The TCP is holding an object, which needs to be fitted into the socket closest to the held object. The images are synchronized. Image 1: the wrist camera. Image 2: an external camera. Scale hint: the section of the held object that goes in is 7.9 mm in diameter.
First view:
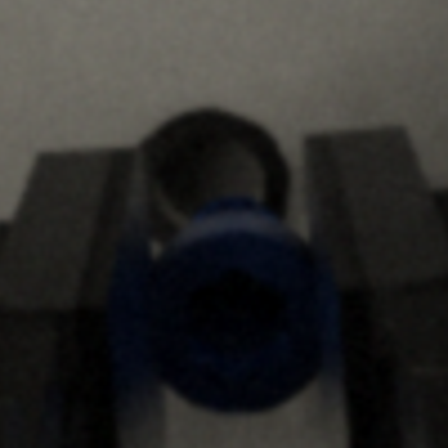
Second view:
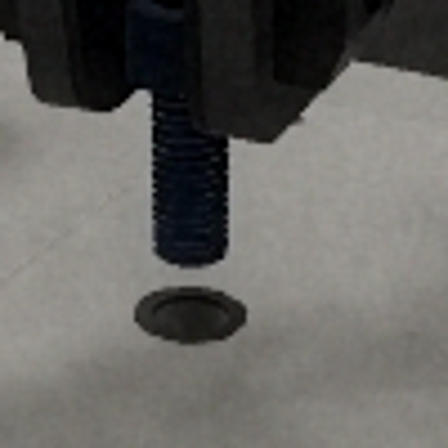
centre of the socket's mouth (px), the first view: (210, 186)
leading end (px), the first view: (236, 246)
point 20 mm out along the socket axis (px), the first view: (209, 223)
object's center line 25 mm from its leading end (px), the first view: (237, 315)
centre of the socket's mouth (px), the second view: (190, 313)
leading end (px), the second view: (190, 252)
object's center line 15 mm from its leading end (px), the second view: (190, 121)
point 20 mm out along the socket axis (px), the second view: (192, 149)
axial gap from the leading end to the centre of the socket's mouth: 9.8 mm
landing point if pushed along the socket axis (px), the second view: (190, 331)
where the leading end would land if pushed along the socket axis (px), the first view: (235, 227)
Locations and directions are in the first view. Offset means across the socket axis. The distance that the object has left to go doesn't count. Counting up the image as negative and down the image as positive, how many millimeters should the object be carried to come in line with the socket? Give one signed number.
-3.4 mm
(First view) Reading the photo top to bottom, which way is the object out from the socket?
Toward the bottom
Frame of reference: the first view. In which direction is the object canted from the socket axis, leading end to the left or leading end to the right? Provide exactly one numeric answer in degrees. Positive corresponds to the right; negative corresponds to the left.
0.4
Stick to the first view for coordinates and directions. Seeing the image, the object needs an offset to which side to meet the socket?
The left
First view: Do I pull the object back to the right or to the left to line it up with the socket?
left
